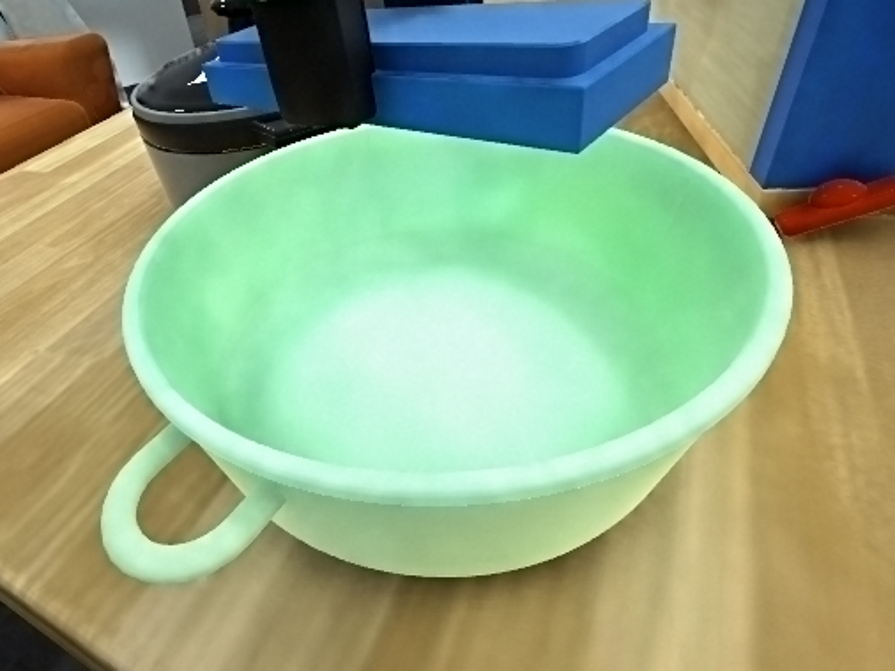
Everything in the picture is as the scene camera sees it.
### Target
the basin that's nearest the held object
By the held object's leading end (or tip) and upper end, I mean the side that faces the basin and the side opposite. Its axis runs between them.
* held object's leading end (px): [394, 95]
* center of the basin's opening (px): [417, 225]
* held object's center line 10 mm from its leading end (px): [388, 45]
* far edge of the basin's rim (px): [408, 120]
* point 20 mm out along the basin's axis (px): [413, 153]
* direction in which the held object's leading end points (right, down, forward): [0.19, 0.80, 0.57]
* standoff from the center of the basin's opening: 35.9 mm
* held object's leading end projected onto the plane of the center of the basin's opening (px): [406, 237]
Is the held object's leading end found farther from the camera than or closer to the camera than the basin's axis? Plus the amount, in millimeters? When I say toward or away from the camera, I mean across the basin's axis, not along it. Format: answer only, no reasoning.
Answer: closer, 5.2 mm
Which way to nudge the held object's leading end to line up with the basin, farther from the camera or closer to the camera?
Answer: farther
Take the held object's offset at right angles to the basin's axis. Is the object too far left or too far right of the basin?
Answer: left
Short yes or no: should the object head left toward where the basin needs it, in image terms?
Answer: No
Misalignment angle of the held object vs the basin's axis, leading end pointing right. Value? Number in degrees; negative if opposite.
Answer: 2.3
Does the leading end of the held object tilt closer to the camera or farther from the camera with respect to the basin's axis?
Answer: closer
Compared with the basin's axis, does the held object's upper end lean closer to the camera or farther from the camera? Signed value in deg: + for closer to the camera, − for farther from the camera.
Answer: -1.8
